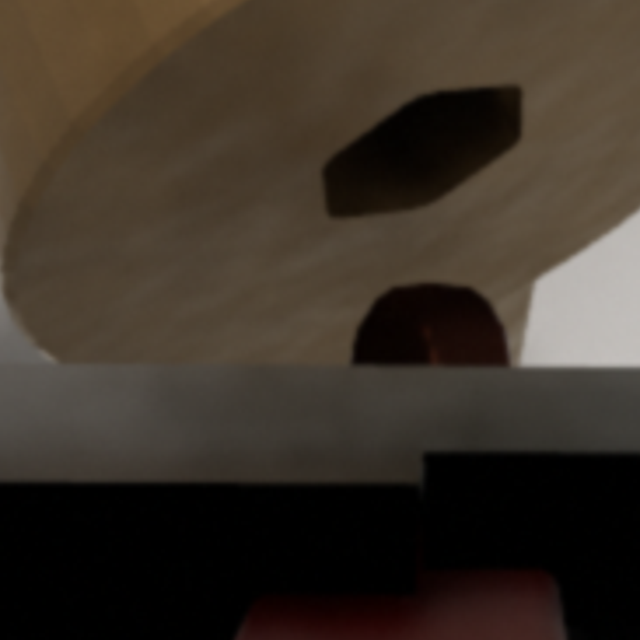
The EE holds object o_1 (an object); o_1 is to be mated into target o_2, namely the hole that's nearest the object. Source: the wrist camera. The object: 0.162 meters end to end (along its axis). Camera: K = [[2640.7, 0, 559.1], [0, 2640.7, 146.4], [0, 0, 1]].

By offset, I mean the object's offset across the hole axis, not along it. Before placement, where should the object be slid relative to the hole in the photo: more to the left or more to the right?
It should be slid more to the right.
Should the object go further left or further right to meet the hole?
right
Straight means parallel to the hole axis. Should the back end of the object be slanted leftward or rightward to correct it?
It should be slanted rightward.
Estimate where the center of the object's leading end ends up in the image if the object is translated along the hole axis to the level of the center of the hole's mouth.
[388, 203]
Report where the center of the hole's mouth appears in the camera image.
[424, 152]
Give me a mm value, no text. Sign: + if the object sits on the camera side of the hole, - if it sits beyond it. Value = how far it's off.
-3
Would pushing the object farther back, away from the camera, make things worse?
Yes
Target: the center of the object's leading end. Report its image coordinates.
[433, 291]
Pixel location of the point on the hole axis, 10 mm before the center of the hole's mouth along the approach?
[511, 321]
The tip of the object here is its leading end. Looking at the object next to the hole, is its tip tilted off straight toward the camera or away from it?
Its tip is tilted off toward the camera.
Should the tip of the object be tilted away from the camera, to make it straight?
Yes
